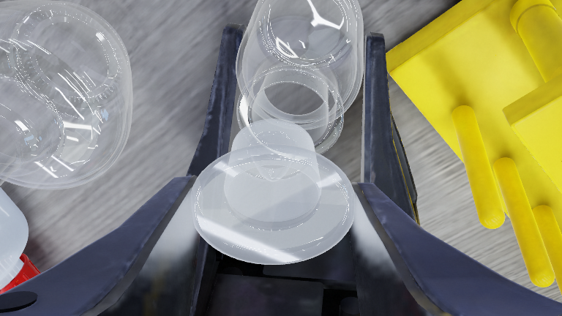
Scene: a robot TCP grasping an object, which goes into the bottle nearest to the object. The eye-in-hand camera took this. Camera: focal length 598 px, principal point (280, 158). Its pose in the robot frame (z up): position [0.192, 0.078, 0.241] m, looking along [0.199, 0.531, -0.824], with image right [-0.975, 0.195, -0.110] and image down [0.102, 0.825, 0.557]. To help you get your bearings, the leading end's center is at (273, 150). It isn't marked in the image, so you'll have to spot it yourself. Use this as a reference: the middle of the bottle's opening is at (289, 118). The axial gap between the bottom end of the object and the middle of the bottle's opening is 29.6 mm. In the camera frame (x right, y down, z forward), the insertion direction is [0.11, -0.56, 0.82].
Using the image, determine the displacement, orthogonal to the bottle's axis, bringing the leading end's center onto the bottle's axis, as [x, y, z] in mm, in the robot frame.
[0.1, 7.5, 0.0]
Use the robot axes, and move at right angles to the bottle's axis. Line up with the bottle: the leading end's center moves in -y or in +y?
+y
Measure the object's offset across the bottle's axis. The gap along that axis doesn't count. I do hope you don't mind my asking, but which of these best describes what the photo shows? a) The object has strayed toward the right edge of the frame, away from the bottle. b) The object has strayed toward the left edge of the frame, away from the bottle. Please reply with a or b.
b
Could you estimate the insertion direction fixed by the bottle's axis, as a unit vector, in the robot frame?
[0.00, 0.00, -1.00]
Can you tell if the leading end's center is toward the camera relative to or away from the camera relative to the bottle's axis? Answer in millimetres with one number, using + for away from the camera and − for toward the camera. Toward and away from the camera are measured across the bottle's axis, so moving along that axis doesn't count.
-7.0
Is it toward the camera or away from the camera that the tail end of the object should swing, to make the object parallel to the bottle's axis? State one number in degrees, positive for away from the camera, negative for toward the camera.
-7
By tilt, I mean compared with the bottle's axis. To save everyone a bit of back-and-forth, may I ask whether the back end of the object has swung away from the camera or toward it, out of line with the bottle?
Away
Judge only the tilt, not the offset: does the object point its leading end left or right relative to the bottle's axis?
Left
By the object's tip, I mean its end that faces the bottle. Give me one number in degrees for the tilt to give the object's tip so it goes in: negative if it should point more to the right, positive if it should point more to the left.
-8°
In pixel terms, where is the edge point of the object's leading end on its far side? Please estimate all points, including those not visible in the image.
(266, 180)
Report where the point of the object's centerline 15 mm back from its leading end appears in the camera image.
(272, 192)
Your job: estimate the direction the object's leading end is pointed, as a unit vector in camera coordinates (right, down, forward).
[-0.01, -0.68, 0.74]
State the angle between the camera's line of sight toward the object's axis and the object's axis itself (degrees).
42
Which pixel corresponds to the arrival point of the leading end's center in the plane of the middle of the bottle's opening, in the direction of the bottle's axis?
(285, 96)
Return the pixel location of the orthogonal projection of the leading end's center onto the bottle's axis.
(278, 174)
